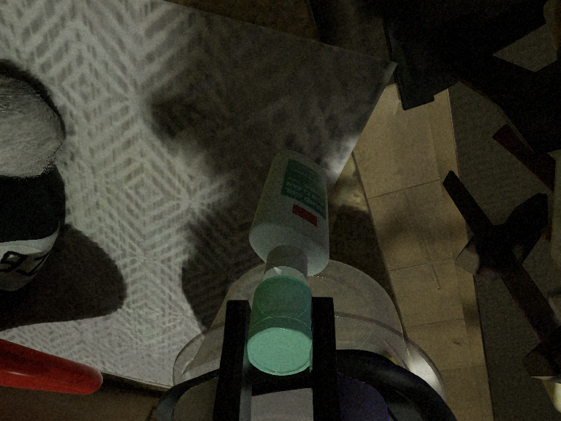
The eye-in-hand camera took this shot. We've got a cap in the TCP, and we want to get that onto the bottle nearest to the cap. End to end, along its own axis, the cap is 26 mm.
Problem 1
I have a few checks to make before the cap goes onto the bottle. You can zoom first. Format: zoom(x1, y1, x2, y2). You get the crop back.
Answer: zoom(210, 210, 390, 390)
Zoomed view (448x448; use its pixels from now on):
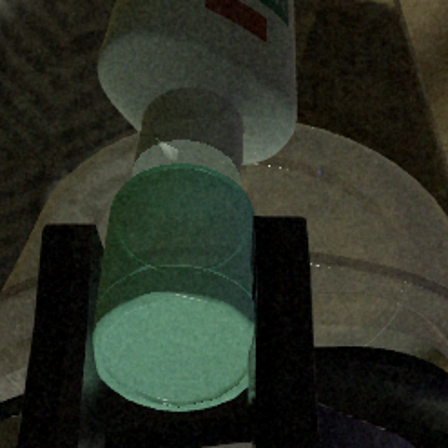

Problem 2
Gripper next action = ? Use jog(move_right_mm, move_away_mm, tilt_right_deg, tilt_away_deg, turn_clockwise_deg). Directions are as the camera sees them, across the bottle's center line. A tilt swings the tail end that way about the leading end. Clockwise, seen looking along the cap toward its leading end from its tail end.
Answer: jog(-0.2, -1.8, -3, 5, 0)
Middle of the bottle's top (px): [185, 181]
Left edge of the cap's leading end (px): [109, 212]
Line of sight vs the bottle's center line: 45°
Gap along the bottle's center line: 6.4 mm
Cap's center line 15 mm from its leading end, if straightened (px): [172, 299]
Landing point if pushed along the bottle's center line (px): [186, 189]
